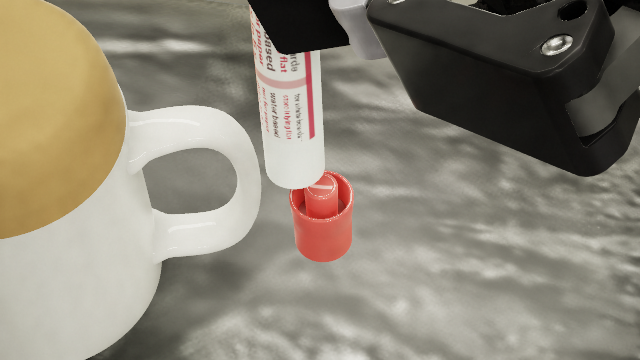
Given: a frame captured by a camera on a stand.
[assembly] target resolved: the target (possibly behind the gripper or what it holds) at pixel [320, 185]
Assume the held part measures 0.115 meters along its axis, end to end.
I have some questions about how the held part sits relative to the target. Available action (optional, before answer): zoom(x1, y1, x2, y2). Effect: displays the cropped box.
zoom(230, 80, 380, 230)
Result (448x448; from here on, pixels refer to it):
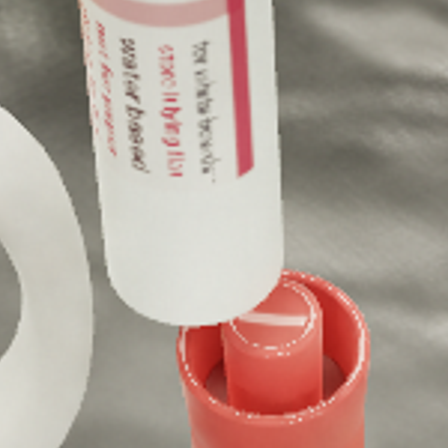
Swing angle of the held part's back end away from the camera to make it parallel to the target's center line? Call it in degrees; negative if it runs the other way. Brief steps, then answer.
If it were straight, the held part would be seen about 37° from end-on
It's seen about 42° from end-on
Its back end leans 42 - 37 = 5° further from the camera, so its bottom points nearer to the camera
=> -5
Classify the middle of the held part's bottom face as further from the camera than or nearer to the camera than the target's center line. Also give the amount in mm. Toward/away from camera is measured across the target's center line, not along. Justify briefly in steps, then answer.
Bottom at [195, 264], target at [271, 315]
Gap along the axis ≈ 1.3 mm
Pushed straight on, it lands at [196, 272]
Its miss has a component of 48.1 px further from the camera
Scale that way ≈ 8.39 px/mm
Offset = 48.1 / 8.39 = 5.7 mm
=> 5.7 mm further
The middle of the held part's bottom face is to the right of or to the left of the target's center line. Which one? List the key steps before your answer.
Bottom at [195, 264], target at [271, 315]
Gap along the axis ≈ 1.3 mm
Pushed straight on, it lands at [196, 272]
Its miss has a component of 72.5 px to the left
Scale that way ≈ 10.47 px/mm
Offset = 72.5 / 10.47 = 6.9 mm
=> Left
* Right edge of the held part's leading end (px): [283, 258]
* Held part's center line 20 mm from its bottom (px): [184, 117]
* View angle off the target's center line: 36 deg
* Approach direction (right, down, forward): [0.03, 0.60, 0.80]
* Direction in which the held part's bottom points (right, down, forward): [0.04, 0.67, 0.74]
